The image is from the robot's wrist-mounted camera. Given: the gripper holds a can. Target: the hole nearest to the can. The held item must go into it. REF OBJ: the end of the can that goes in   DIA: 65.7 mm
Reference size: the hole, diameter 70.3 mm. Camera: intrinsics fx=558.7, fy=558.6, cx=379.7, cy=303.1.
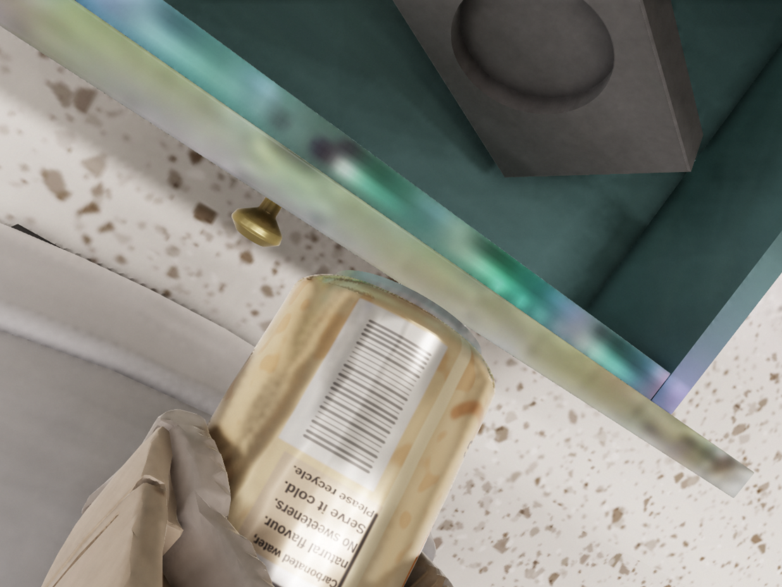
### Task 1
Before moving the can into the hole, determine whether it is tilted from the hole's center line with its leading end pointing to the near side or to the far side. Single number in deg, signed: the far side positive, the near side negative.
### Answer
0
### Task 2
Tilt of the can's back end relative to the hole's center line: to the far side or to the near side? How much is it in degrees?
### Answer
0°
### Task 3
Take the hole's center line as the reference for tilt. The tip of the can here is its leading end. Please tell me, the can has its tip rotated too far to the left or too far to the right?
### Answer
Too far to the right.
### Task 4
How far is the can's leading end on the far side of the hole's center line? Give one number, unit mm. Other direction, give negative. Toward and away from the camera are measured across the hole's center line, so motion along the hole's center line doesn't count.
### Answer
-33.1
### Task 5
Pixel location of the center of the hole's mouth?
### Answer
(528, 53)
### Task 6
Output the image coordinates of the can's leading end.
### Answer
(406, 316)
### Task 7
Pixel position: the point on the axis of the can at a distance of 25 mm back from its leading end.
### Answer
(365, 389)
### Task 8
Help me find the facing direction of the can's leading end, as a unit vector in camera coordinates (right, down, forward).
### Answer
[0.48, -0.83, 0.28]
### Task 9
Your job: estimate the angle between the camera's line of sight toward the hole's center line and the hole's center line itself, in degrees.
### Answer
46
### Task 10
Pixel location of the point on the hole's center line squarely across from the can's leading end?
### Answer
(392, 338)
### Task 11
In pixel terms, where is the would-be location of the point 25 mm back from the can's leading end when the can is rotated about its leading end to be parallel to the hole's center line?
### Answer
(370, 392)
